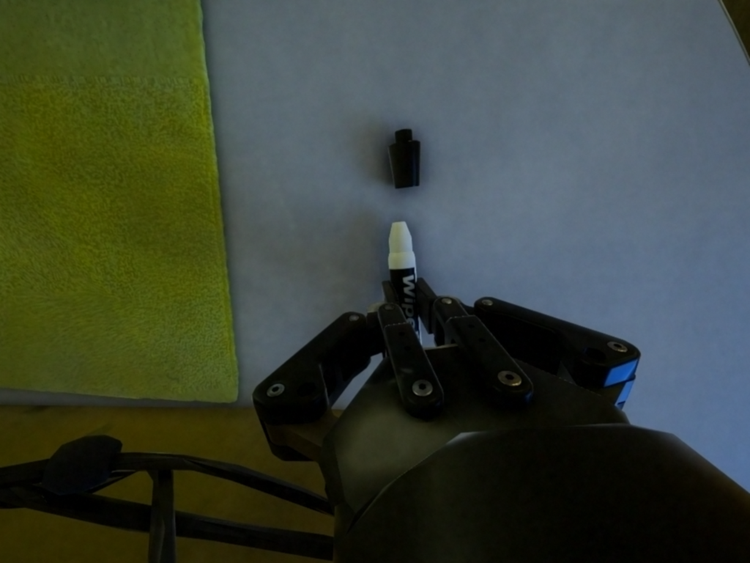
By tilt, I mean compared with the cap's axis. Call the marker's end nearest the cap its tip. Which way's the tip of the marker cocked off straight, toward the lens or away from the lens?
Away

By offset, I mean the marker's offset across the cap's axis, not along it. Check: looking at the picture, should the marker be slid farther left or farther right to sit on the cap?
Farther right
